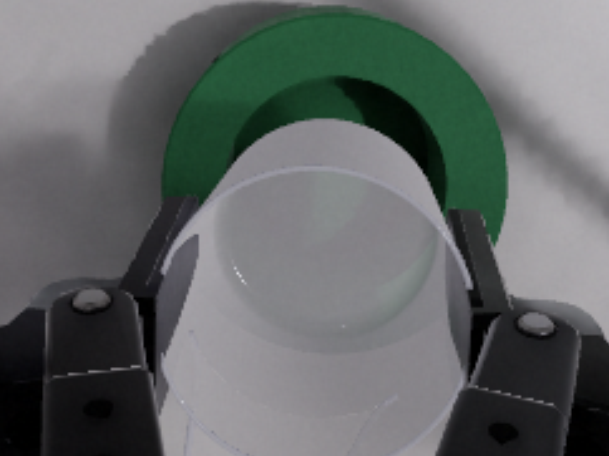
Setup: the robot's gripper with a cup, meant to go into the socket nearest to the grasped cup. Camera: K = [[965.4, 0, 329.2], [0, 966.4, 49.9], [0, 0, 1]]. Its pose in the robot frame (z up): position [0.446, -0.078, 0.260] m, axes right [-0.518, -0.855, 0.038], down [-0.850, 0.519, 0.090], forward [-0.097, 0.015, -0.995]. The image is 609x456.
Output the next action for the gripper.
Swing the cup's back end 4.1° right, pivoting on its leading end. Move the cup 3 mm right and 5 mm up in the image. Then slide it straight in.
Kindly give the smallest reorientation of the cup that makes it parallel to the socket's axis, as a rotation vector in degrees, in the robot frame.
[4, -1, 0]
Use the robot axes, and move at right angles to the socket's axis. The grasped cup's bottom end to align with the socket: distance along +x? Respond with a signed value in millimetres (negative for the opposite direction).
+3
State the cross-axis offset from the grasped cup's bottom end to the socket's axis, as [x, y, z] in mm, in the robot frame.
[2.7, -4.6, 0.0]
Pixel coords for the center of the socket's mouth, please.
(336, 187)
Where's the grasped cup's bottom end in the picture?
(326, 226)
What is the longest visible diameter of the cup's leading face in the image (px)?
218 px
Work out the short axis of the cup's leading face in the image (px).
210 px
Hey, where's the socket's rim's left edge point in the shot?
(224, 188)
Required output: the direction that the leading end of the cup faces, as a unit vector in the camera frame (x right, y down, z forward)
[0.03, -0.12, 0.99]
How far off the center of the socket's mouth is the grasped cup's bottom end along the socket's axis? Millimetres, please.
Unclear when looking along the axis: about 0 to 19 mm. A look from the side would settle it.
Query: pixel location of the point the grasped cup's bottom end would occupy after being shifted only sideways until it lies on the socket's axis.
(339, 202)
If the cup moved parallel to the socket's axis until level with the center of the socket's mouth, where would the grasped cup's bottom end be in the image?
(323, 209)
